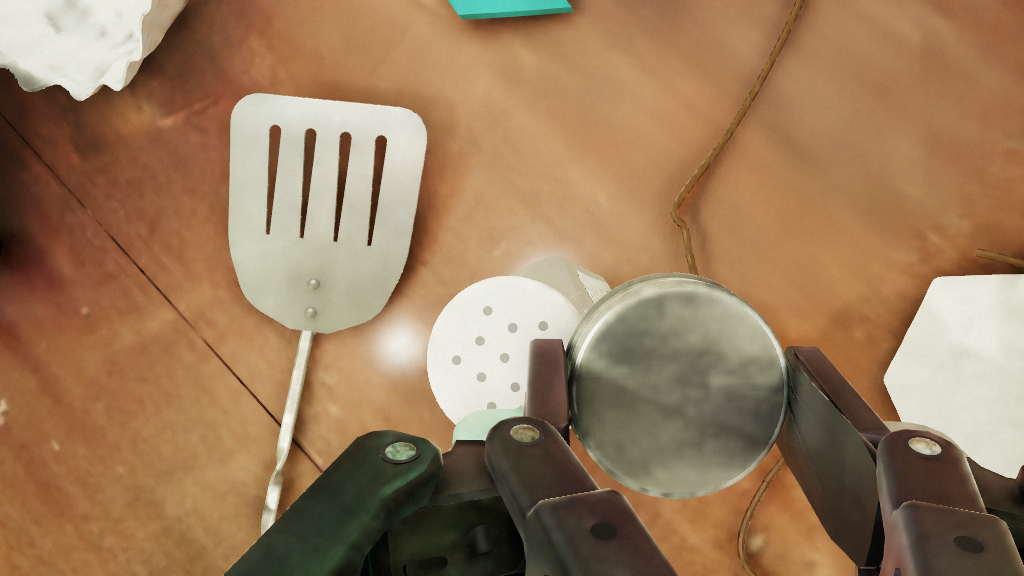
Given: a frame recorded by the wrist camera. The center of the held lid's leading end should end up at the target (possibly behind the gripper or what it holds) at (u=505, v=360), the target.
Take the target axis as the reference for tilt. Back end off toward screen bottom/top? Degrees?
Toward screen bottom, 8°
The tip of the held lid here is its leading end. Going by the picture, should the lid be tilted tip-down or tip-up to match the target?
tip-down
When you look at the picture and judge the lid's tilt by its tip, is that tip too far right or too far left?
The tip is too far left.
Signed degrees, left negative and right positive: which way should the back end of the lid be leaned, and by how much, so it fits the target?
-12°
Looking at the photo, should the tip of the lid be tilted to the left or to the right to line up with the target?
To the right.
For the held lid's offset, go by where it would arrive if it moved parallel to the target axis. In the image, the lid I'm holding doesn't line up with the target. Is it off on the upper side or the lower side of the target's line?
lower
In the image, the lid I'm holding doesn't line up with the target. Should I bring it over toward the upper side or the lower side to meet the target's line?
upper
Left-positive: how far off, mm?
-37.2 mm
